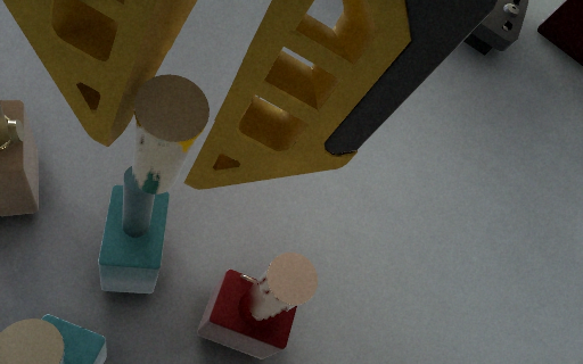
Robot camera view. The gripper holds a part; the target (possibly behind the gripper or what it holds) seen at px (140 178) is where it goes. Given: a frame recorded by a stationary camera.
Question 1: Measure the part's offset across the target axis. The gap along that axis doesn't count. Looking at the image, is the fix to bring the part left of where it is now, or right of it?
The fix is to bring it left.

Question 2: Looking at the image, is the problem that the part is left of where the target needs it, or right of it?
It's right of it.

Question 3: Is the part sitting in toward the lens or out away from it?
out

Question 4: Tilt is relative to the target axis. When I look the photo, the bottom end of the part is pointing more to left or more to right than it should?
left

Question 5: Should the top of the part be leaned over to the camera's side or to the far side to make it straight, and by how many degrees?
To the far side, 10 degrees.

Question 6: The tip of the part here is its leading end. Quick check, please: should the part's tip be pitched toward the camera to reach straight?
Yes

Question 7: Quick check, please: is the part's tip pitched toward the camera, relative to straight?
No
